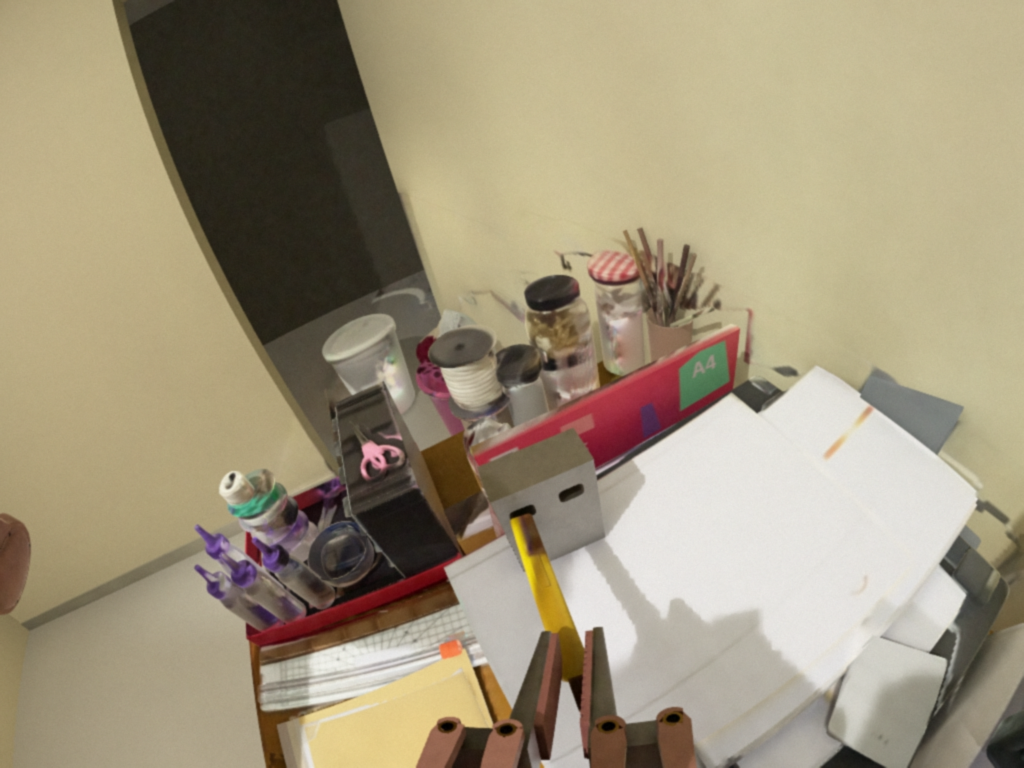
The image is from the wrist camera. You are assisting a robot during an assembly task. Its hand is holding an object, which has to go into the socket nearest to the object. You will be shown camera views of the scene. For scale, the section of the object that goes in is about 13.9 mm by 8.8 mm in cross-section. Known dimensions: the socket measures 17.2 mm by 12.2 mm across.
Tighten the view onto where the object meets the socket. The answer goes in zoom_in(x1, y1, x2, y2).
zoom_in(450, 440, 580, 570)
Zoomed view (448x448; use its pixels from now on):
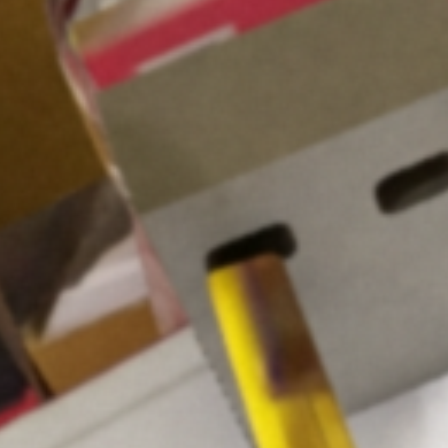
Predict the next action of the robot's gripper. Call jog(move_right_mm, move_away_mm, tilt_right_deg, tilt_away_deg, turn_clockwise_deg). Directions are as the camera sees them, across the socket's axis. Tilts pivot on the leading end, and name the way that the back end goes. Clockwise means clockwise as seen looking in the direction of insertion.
jog(2.3, 8.4, 2, 12, -4)
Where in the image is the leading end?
(245,272)
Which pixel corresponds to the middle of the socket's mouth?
(251,253)
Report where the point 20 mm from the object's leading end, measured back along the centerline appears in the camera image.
(271,348)
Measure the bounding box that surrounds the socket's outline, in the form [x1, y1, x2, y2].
[199, 217, 300, 289]
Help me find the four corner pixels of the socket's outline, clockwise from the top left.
(199,253), (287,217), (300,254), (215,289)
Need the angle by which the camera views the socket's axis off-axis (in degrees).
54
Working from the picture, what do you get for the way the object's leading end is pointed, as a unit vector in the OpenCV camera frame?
[-0.20, -0.38, 0.90]
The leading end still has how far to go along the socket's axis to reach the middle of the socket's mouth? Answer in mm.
9.4 mm
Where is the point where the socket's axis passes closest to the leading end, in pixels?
(267,292)
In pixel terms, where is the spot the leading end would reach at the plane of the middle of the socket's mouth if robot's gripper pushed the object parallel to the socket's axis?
(228,233)
